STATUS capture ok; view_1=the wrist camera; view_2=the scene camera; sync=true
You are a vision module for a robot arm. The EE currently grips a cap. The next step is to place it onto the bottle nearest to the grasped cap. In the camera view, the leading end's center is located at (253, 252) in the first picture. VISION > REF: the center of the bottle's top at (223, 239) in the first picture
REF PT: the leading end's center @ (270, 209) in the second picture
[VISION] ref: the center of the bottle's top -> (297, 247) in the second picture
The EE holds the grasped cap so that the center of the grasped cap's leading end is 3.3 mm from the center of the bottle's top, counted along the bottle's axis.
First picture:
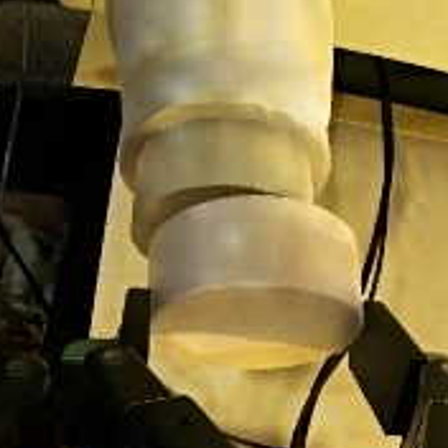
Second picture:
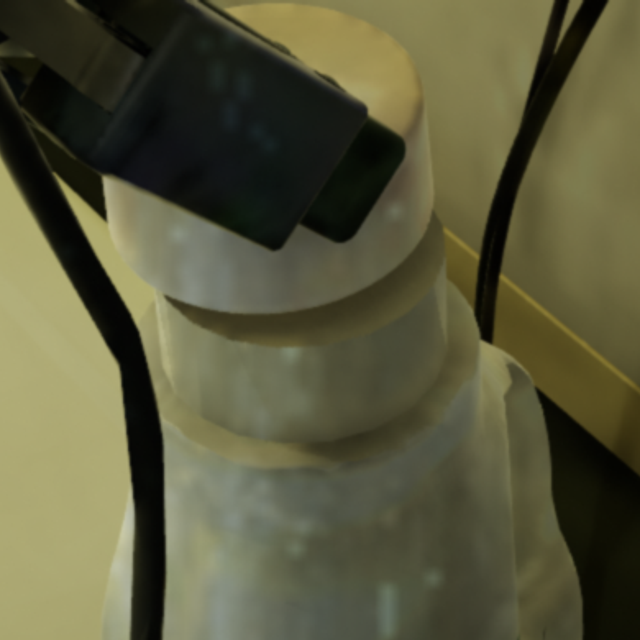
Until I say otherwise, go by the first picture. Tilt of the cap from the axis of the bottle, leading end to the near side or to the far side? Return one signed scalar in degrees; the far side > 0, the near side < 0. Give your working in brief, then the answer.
If it were straight, the cap would be seen about 61° from end-on
It's seen about 60° from end-on
Its tail end leans 61 - 60 = 1° to the near side, so its leading end points to the far side
So: 1
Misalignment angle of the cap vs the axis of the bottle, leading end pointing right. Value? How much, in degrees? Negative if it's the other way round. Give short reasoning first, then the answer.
Leading end at (253, 252)
20 mm back along its center line: (254, 313)
If it were straight, that would be at (253, 314)
The difference has a component of 1.0 px right
At about 3.54 px/mm, that's 1.0 / 3.54 = 0.3 mm
Its tail end leans asin(0.3 / 20) = 1° that way, so its leading end points left
So: -1
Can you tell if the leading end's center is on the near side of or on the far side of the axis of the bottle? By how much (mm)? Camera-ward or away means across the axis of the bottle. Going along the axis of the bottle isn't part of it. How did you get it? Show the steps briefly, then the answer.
The first picture: leading end at (253, 252), bottle at (223, 239)
The second picture: leading end at (270, 209), bottle at (297, 247)
Let g be the gap along the axis, d the offset away from the first picture's camera, and s the offset to the right in the first picture
s ≈ 8.9 mm
In the first picture it looks 3.9 mm out along the axis: 0.86 g + 0.51 d - 0.01 s = 3.9
In the second picture it looks -4.6 mm across the axis (right is positive): 0.71 d - 0.7 s = -4.6
Solving: g = 3.3 mm, d = 2.3 mm
So: 2.3 mm to the far side
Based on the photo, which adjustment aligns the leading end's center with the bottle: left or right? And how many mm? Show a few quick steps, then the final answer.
Leading end at (253, 252), bottle at (223, 239)
Gap along the axis ≈ 3.3 mm
Pushed straight on, it lands at (253, 243)
Its miss has a component of 29.7 px right
Scale that way ≈ 3.35 px/mm
Offset = 29.7 / 3.35 = 8.9 mm
So: 8.9 mm left
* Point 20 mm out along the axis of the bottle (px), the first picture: (222, 300)
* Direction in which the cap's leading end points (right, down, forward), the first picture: [0.03, -0.87, 0.49]
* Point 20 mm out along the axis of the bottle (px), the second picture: (292, 164)
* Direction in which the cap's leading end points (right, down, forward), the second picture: [0.11, 0.72, 0.68]
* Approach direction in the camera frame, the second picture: [0.08, 0.73, 0.68]
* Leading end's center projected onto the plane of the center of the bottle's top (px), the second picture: (271, 222)
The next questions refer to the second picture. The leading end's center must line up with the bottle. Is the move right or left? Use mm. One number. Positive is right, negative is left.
4.5
